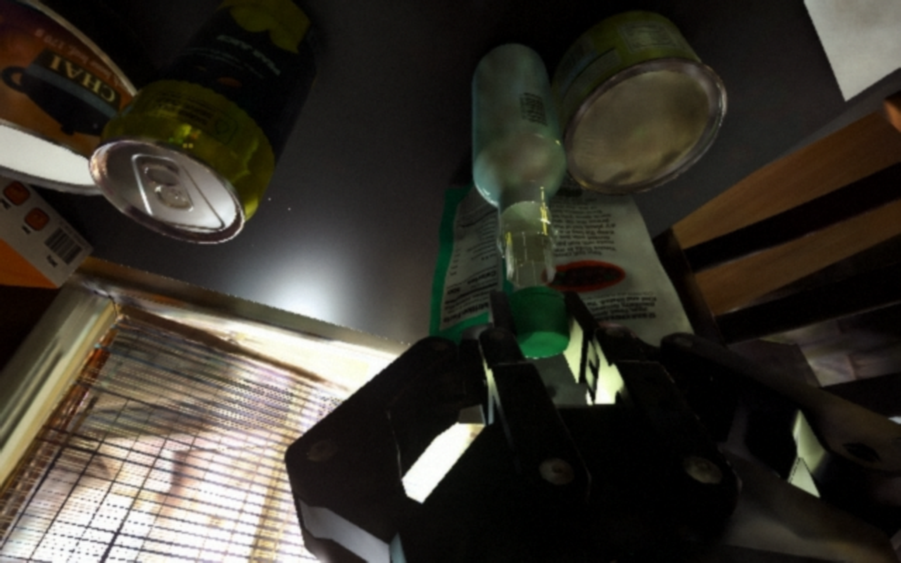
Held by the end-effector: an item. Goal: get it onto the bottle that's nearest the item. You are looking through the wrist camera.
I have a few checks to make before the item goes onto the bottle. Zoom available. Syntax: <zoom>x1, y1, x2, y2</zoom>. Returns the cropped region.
<zoom>470, 220, 620, 370</zoom>
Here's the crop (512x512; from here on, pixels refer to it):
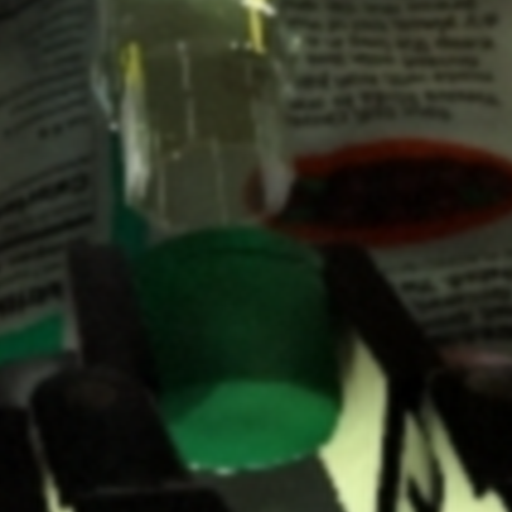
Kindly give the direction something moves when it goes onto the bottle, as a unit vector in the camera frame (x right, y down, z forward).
[0.03, -0.81, 0.59]
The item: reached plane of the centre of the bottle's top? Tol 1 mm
no
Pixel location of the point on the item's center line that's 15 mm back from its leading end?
[235, 391]
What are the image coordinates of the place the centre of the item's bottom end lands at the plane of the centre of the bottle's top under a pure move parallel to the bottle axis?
[214, 222]
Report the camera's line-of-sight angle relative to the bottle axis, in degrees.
53.6 deg
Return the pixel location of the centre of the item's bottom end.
[221, 282]
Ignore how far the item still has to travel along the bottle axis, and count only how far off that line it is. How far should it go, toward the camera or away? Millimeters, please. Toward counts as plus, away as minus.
+6.9 mm
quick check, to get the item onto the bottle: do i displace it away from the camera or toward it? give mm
toward the camera, 6.9 mm
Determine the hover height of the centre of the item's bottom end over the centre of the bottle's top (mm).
9.1 mm
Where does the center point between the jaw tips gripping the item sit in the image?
[211, 314]
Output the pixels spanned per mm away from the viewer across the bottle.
4.8
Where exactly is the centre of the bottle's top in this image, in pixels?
[210, 190]
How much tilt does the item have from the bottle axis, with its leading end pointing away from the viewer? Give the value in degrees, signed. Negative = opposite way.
-0.1
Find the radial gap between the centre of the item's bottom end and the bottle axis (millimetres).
6.9 mm
